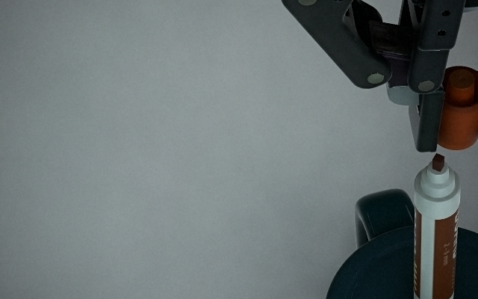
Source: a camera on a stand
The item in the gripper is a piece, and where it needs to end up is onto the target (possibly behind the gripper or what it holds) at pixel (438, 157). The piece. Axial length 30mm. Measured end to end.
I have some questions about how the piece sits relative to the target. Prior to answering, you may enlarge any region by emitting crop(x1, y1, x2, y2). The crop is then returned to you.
crop(378, 70, 478, 170)
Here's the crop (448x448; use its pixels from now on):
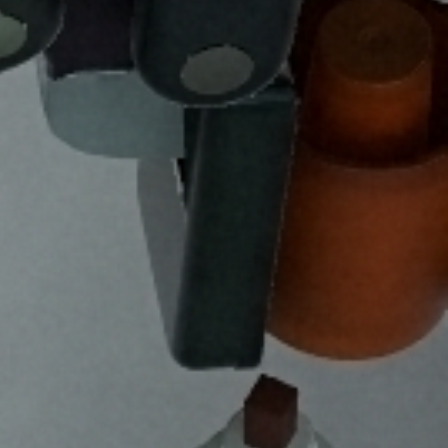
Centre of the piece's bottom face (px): [343, 273]
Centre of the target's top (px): [271, 394]
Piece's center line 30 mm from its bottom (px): [375, 39]
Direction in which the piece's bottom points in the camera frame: [0.03, 0.60, 0.80]
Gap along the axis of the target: 16 mm
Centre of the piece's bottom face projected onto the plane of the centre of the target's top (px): [338, 386]

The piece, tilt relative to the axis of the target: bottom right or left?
Left

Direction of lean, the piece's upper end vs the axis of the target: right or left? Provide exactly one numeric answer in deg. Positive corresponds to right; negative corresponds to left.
+3

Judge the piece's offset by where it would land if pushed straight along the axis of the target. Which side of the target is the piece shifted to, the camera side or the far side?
The far side, 1 mm.
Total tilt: 3°
